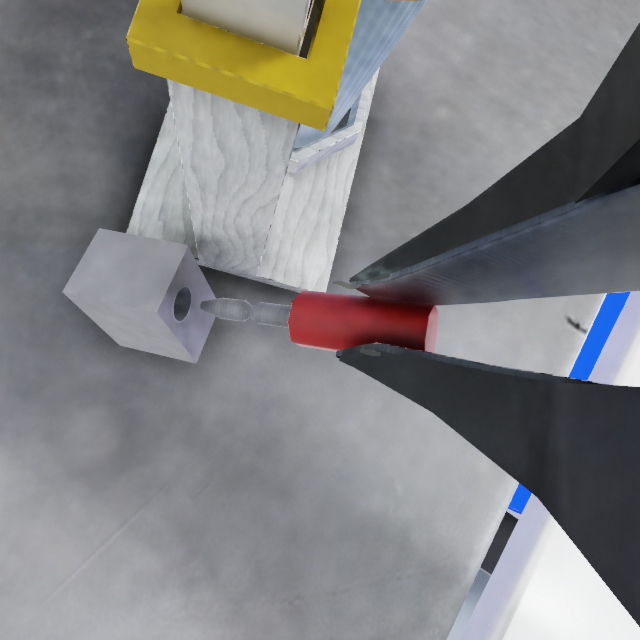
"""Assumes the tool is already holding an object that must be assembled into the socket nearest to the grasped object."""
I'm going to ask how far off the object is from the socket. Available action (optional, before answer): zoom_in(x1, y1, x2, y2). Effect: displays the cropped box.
zoom_in(150, 220, 310, 380)
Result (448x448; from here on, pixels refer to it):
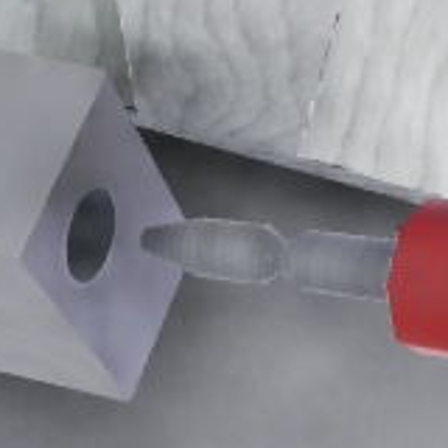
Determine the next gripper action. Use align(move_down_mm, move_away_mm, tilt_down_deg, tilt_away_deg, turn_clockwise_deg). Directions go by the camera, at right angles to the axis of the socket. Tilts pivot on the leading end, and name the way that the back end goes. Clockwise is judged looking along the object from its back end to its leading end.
align(0.8, 0.1, 4, 13, 0)
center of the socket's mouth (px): [91, 235]
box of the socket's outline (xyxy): [66, 188, 115, 282]
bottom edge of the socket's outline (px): [80, 282]
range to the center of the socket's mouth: 14.8 cm
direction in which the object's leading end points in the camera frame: [-0.91, -0.12, 0.40]
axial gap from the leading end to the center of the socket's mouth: 6.2 mm
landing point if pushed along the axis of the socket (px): [92, 228]
